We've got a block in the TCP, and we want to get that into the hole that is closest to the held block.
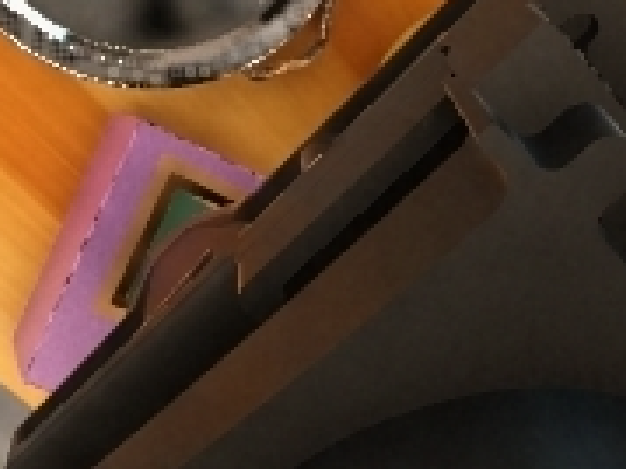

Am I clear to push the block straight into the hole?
Yes. It's lined up and straight, so push it straight in.
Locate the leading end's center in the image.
[203, 264]
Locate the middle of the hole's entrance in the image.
[203, 264]
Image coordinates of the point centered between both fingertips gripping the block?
[221, 268]
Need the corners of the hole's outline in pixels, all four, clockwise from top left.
[170, 170], [292, 228], [231, 352], [109, 303]
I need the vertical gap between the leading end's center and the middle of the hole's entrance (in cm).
0.12 cm
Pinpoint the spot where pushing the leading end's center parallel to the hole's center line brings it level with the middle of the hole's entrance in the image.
[202, 263]
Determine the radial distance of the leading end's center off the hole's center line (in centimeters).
0.03 cm
